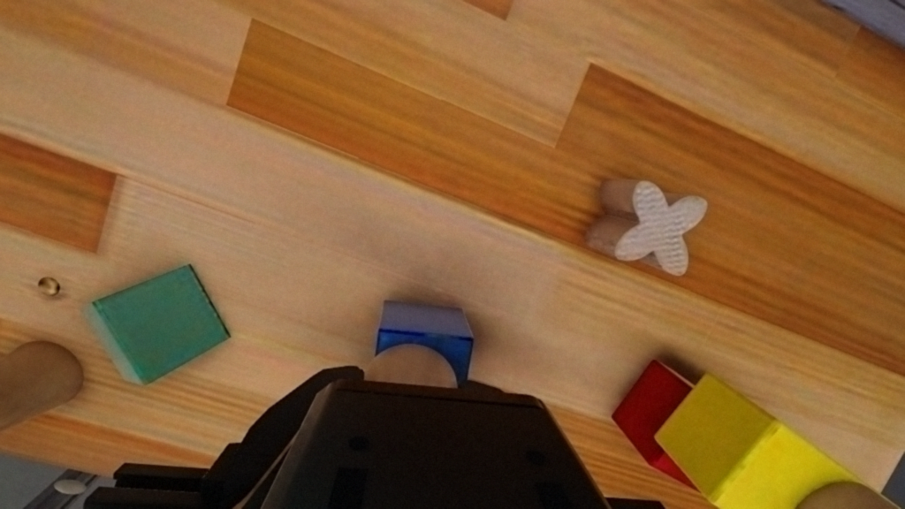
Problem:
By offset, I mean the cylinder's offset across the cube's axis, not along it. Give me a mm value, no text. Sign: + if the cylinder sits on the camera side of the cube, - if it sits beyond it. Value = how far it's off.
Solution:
-2.3
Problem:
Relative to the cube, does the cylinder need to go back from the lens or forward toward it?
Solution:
Forward toward the lens, 2.3 mm.
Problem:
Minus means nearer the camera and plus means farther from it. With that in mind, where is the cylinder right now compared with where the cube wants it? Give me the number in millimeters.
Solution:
+2.3 mm
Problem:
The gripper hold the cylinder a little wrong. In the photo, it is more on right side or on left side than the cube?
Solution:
Left side
